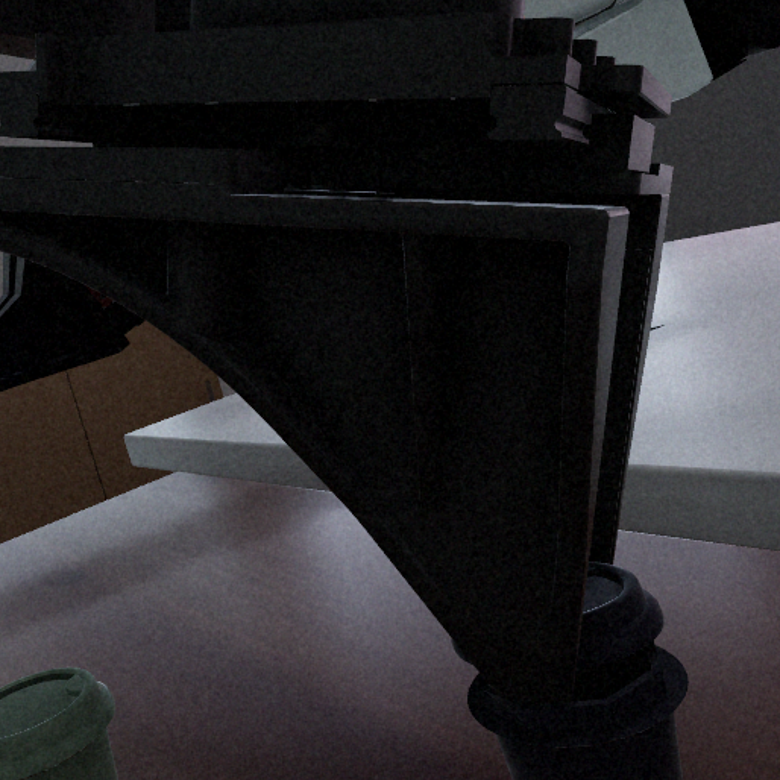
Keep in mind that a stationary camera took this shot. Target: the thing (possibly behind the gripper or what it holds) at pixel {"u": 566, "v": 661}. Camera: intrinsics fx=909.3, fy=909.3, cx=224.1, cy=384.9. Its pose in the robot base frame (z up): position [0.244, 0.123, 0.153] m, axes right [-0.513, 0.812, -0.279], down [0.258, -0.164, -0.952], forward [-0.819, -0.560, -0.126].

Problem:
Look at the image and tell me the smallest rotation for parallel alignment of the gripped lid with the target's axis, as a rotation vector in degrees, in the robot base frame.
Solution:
[0, 4, 0]
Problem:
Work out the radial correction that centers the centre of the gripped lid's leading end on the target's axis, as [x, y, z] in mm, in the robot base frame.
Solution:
[7.9, 3.3, 0.0]
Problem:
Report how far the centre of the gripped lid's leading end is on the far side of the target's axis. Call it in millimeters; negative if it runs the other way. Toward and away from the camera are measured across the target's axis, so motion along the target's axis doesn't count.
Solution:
8.5
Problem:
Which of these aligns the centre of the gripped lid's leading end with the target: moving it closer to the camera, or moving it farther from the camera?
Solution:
closer
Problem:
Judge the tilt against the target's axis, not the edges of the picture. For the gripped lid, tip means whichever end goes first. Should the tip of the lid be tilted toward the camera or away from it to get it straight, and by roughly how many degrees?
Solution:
Away from the camera, 4°
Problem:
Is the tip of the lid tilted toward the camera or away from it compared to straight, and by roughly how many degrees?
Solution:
Toward the camera, 4°
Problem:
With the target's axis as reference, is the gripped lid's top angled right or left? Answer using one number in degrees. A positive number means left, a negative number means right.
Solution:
-1
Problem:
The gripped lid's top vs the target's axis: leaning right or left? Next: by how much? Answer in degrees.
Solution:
1 degree right
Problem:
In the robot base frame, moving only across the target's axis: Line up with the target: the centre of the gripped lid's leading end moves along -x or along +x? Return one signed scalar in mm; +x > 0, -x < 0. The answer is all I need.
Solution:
7.9
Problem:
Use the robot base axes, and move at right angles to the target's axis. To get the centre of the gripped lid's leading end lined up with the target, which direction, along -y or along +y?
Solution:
+y
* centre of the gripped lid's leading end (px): [554, 629]
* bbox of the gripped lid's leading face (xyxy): [453, 591, 664, 675]
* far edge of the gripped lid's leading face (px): [545, 594]
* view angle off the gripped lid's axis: 68 degrees
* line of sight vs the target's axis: 62 degrees
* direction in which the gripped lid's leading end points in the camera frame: [0.24, 0.97, 0.06]
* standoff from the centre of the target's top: 1.7 mm
